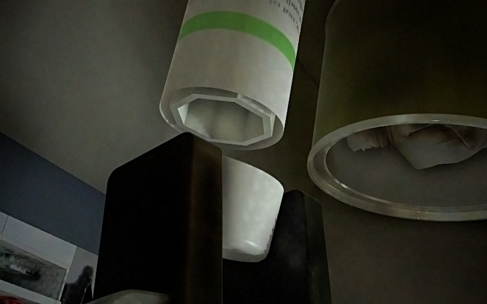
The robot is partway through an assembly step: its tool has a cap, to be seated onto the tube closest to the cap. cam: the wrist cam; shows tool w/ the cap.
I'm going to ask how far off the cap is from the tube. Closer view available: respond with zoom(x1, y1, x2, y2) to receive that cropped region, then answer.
zoom(110, 70, 320, 280)
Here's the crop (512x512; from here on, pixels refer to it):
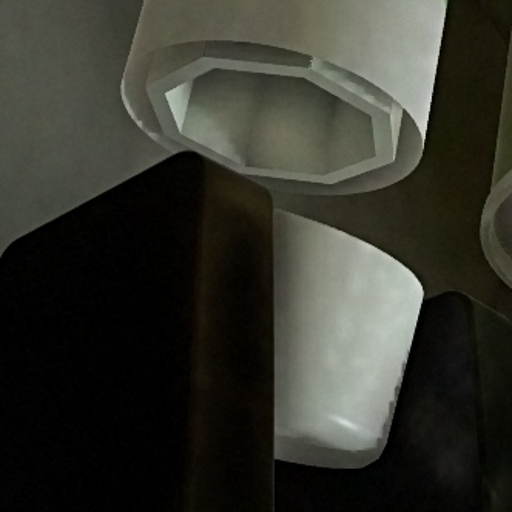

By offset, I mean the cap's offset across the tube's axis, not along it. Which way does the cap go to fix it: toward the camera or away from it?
Toward the camera, 6.2 mm.

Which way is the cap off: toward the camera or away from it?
Away from the camera, 6.2 mm.

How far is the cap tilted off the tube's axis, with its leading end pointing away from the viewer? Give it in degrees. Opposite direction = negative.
-7

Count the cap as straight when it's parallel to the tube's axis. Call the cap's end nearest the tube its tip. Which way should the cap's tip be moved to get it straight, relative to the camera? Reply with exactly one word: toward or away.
away

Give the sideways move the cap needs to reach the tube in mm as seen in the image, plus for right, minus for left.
-2.0 mm

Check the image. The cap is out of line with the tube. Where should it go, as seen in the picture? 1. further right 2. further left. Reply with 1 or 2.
2

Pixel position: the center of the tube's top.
x=271, y=125

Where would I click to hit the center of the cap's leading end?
x=273, y=253

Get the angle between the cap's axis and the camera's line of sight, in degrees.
75

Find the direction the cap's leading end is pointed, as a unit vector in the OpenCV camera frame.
[0.25, -0.92, 0.30]

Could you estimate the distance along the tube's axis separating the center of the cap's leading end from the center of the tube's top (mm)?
7.6

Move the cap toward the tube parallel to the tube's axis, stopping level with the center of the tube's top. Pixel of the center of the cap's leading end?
x=290, y=165

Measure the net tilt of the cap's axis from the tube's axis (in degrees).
8
